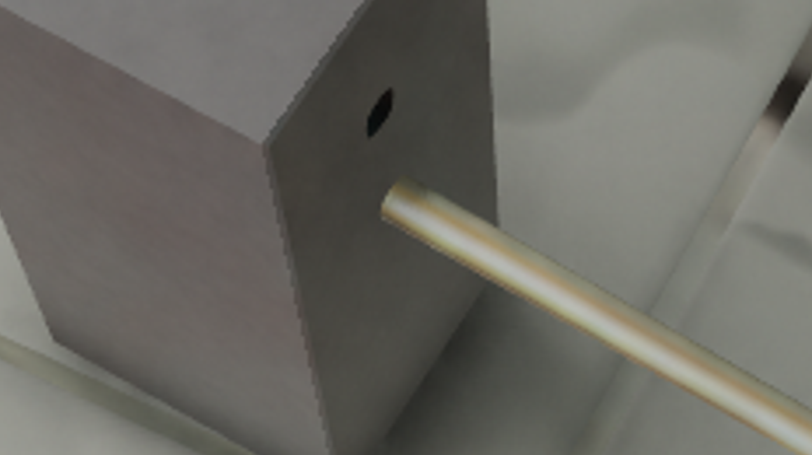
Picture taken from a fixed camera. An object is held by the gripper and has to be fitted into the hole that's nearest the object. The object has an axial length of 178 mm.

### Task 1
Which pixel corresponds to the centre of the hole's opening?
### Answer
[380, 112]

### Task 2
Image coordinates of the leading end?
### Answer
[392, 195]

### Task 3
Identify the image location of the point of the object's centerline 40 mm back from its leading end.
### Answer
[752, 402]

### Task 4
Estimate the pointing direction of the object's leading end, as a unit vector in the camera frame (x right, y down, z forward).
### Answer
[-0.86, -0.50, 0.11]

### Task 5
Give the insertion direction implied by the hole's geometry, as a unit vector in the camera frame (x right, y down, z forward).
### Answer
[-0.87, -0.47, 0.17]

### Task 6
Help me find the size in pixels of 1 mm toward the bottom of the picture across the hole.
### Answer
10.1

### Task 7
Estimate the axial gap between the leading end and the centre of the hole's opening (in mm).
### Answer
8 mm

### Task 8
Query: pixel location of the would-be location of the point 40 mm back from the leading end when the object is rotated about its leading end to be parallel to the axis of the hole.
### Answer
[756, 388]

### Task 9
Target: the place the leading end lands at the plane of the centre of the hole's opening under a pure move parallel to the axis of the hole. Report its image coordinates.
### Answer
[324, 159]

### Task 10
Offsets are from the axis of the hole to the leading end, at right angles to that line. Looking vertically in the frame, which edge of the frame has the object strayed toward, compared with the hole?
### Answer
The bottom edge

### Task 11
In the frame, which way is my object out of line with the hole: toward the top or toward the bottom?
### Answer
bottom

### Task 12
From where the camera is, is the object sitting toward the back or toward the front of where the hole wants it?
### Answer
front

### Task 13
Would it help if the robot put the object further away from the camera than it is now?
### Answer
Yes

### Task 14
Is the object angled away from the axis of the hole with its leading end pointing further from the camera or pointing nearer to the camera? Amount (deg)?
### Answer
nearer, 3.6°

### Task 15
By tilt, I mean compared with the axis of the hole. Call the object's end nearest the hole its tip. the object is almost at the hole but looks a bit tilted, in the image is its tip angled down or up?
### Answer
its tip is angled up.

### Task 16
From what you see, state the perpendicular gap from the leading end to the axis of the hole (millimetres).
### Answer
11 mm
